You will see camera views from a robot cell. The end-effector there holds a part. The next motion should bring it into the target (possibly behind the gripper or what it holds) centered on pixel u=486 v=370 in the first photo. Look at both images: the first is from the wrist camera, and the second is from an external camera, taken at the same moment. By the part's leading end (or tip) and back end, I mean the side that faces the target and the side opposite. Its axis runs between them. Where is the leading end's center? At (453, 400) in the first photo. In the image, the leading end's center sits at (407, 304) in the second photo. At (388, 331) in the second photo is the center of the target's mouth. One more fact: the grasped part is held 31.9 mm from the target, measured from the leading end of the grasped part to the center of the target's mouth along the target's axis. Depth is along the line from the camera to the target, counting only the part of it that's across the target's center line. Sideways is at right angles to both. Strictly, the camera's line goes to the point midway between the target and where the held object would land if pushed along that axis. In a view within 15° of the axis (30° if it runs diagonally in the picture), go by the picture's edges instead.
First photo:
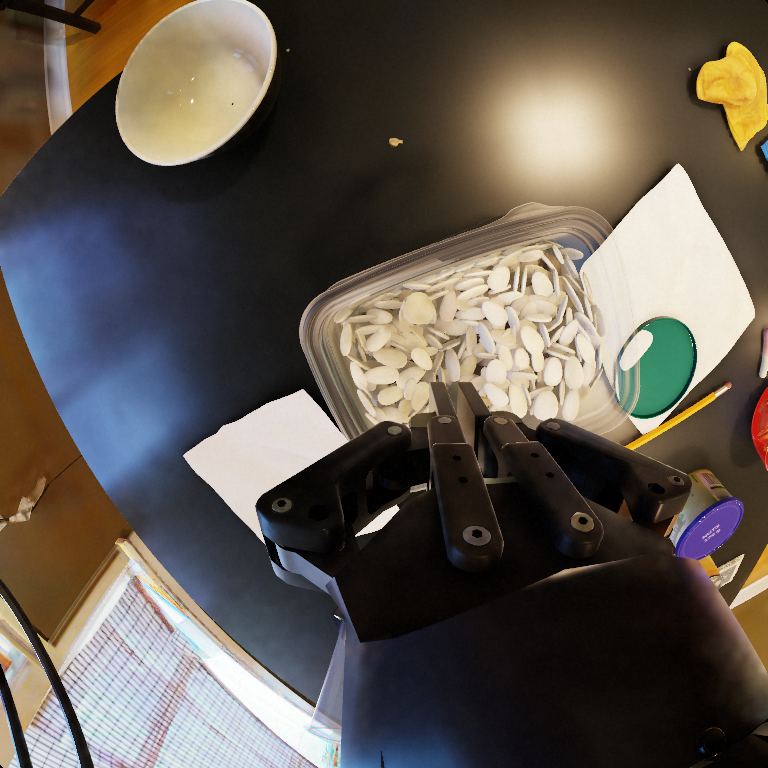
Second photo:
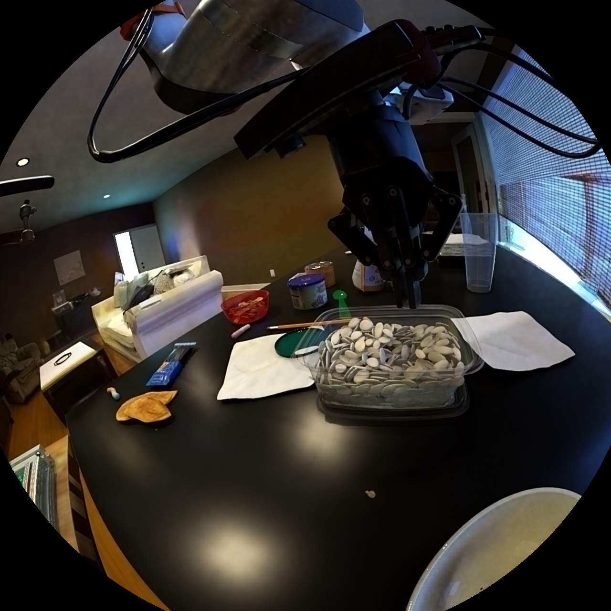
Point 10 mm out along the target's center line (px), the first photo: (489, 377)
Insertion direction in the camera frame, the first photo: [0.09, -0.42, 0.90]
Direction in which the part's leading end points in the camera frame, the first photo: [-0.09, -0.35, 0.93]
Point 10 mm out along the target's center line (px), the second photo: (388, 322)
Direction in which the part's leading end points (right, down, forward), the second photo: [0.36, 0.90, 0.26]
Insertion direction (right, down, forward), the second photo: [0.18, 0.92, 0.34]
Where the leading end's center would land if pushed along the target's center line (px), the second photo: (407, 333)
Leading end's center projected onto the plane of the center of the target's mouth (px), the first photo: (448, 373)
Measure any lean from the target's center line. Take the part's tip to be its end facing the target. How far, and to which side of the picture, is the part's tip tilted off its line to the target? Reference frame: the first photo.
11.3° to the left
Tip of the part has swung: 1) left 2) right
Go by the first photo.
1
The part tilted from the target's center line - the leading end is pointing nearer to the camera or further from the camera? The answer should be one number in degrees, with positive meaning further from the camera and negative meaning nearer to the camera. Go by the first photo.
+0.8
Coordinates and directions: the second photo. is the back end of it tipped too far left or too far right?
left
